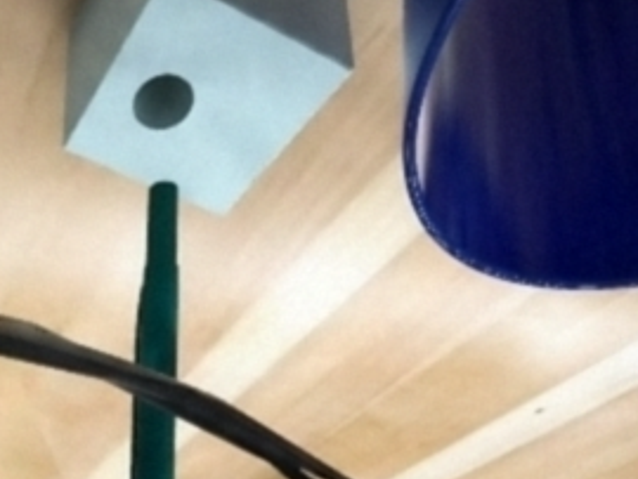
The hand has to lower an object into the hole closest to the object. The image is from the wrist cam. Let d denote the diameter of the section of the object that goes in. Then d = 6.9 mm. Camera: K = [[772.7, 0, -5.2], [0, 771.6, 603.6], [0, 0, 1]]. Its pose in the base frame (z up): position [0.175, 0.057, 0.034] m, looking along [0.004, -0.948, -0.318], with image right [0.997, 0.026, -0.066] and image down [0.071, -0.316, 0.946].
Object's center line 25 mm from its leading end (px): (159, 313)
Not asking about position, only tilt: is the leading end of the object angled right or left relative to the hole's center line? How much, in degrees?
2 degrees right
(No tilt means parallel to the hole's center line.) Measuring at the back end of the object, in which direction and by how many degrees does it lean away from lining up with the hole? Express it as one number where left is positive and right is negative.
+2°
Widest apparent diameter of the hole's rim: 64 px
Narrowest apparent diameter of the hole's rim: 53 px
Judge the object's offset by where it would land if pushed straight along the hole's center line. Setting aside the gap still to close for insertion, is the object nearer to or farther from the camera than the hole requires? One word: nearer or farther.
farther
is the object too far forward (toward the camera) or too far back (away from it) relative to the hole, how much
too far back, 2 mm
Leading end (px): (163, 186)
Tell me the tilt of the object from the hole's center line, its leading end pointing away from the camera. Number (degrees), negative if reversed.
-20
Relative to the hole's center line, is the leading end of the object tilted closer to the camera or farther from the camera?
Closer
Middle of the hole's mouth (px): (163, 103)
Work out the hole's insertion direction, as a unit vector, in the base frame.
[0.00, 0.00, -1.00]
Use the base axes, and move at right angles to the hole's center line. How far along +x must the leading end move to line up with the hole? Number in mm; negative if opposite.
0
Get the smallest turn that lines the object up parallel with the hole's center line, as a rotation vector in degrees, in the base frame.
[-20, -3, 0]
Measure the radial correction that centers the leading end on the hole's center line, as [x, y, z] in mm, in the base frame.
[-0.4, 1.7, 0.0]
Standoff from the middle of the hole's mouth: 20 mm
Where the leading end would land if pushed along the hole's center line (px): (163, 110)
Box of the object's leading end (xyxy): [148, 178, 178, 194]
